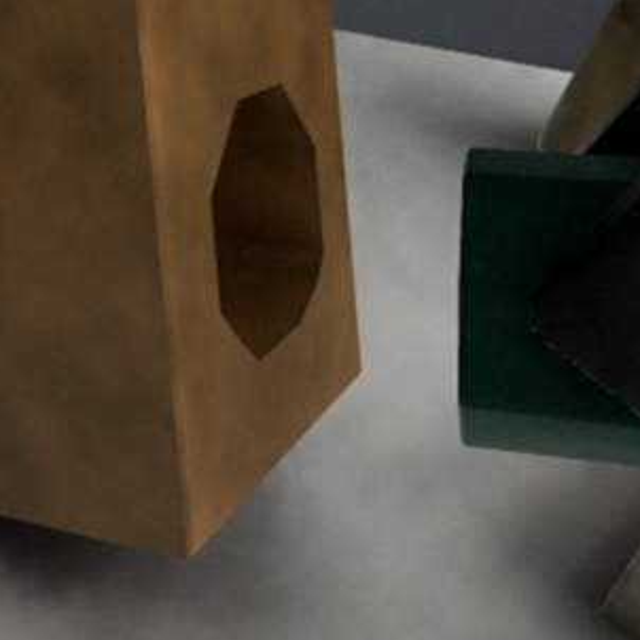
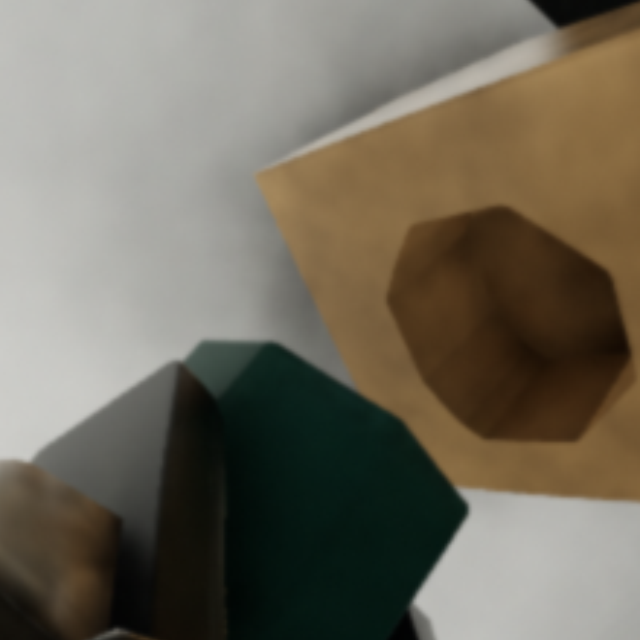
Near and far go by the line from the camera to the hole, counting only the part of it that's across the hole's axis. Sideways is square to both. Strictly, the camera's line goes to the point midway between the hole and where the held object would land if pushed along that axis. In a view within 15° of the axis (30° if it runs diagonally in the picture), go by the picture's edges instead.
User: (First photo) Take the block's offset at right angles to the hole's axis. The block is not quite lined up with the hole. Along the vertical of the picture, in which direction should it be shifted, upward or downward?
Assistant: Upward
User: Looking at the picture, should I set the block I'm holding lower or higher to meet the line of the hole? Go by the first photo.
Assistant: higher
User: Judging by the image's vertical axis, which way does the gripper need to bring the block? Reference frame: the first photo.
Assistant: Up
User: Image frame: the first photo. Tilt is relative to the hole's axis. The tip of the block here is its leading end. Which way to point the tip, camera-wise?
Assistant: Away from the camera.
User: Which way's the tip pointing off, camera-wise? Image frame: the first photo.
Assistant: Toward the camera.
